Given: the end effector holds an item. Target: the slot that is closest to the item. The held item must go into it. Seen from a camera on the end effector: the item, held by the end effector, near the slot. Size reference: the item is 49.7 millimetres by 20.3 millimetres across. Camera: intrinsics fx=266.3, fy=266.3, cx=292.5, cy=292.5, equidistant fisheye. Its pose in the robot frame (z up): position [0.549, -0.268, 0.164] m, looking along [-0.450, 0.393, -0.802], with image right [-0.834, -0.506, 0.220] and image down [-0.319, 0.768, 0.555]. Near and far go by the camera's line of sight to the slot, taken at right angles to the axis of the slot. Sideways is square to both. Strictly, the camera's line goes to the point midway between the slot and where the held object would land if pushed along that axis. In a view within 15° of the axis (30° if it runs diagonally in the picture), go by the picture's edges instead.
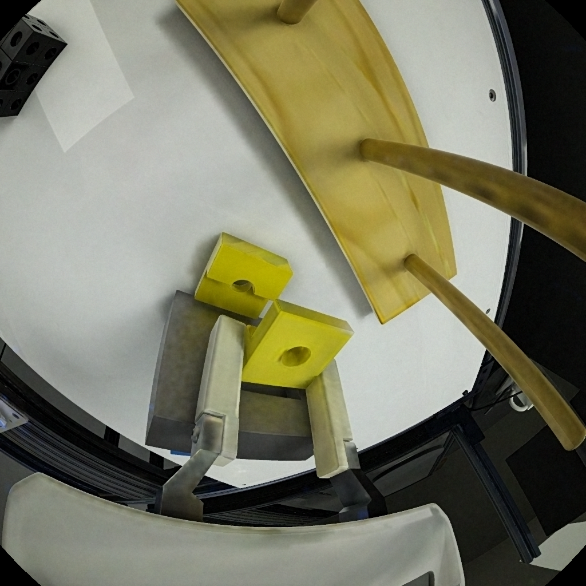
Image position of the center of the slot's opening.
(263, 380)
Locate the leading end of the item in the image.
(269, 372)
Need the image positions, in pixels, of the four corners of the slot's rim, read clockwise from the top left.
(223, 358), (293, 374), (301, 400), (225, 386)
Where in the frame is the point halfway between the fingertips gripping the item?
(276, 344)
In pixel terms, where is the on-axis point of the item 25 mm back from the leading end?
(290, 345)
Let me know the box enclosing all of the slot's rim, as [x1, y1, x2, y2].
[223, 358, 301, 400]
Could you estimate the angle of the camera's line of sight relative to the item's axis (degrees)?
52
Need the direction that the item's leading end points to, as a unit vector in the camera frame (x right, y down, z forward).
[-0.51, 0.78, 0.37]
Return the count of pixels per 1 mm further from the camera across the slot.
1.1
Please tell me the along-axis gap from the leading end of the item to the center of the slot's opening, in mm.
4.4
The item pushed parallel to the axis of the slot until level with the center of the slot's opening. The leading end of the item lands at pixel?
(266, 377)
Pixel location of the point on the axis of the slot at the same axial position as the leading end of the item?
(266, 376)
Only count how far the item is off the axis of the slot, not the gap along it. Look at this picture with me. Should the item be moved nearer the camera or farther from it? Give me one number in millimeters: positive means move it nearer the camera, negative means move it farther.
+4.3 mm
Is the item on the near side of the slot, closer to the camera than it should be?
No
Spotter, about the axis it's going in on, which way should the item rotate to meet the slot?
Clockwise
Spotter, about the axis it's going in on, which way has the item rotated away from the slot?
Counterclockwise
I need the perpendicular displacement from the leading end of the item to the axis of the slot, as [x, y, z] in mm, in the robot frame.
[2.7, 0.0, 3.3]
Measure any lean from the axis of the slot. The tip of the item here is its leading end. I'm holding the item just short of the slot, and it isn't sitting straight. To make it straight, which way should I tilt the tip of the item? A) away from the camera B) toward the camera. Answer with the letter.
A
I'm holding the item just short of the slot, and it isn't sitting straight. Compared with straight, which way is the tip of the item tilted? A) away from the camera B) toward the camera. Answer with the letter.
B
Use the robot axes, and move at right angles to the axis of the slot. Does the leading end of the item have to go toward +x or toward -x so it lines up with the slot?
+x
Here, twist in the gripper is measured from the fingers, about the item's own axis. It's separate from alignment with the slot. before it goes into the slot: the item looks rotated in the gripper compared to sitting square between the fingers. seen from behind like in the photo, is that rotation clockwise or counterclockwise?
counterclockwise
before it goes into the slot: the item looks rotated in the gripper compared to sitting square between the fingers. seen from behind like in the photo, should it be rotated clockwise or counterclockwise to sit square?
clockwise
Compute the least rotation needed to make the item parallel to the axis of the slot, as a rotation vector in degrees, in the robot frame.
[-2, 0, 1]
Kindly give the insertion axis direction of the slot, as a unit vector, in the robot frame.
[0.00, 1.00, 0.00]
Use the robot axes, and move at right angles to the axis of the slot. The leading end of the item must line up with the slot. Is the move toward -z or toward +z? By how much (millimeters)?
3.3 mm +z
